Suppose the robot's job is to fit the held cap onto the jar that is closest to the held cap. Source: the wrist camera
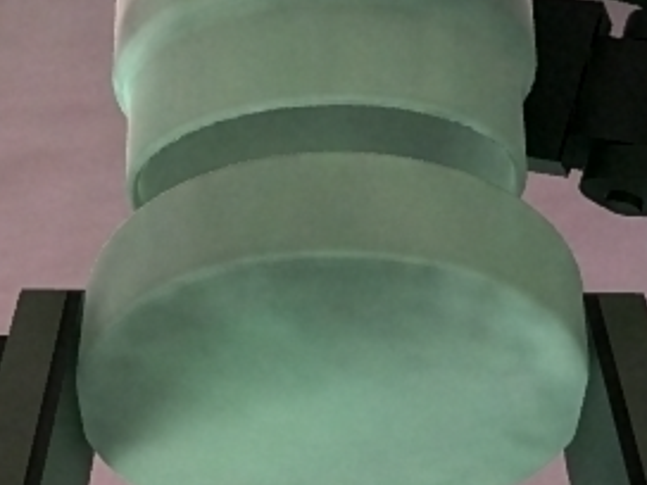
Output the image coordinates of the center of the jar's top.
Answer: [328, 195]

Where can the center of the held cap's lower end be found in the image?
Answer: [333, 309]

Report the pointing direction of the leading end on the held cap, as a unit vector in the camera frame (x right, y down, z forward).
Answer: [0.00, -0.80, 0.60]

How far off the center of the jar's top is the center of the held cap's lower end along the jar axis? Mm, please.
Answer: 14.9 mm

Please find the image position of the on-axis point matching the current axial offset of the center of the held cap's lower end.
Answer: [331, 316]

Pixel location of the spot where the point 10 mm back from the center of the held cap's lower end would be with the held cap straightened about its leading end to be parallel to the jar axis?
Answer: [335, 395]

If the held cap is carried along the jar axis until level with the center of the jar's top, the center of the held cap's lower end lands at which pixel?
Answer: [329, 186]

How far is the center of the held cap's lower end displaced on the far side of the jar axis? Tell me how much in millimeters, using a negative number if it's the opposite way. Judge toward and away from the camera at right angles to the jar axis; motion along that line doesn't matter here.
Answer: -2.3

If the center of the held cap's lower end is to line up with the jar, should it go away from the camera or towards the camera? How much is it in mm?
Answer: 2.3 mm away

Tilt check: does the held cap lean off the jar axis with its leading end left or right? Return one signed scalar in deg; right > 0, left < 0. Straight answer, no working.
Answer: 0

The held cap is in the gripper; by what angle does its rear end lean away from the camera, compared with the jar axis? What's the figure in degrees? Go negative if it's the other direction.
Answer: -15

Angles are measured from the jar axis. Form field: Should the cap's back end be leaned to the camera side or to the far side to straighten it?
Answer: The back end should be leaned 15° to the far side.

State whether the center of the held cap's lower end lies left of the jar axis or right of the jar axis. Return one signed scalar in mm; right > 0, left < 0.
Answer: 0.2
